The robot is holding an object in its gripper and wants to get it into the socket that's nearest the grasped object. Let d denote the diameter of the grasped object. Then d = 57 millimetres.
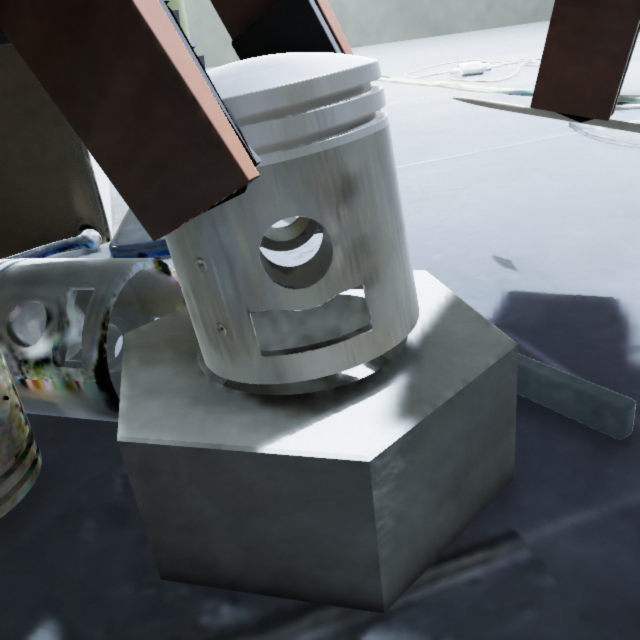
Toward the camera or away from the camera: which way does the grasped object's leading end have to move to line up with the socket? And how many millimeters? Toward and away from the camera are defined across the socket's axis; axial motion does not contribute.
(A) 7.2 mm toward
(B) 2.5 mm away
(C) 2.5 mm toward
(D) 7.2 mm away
D

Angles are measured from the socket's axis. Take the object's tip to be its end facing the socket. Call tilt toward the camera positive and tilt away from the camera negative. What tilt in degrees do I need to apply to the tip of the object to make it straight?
-3.0°

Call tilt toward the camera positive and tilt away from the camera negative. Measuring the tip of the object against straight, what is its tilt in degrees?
+3.0°

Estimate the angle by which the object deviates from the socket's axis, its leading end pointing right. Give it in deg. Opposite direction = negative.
+5.3

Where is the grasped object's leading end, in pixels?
(310, 327)

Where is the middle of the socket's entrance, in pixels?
(302, 336)

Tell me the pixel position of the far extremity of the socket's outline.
(297, 295)

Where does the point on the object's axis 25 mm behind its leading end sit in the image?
(288, 237)

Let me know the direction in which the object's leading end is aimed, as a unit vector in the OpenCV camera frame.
[0.21, 0.90, 0.38]

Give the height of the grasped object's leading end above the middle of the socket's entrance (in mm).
5.9 mm

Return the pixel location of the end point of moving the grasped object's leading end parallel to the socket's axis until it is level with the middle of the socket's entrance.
(313, 347)
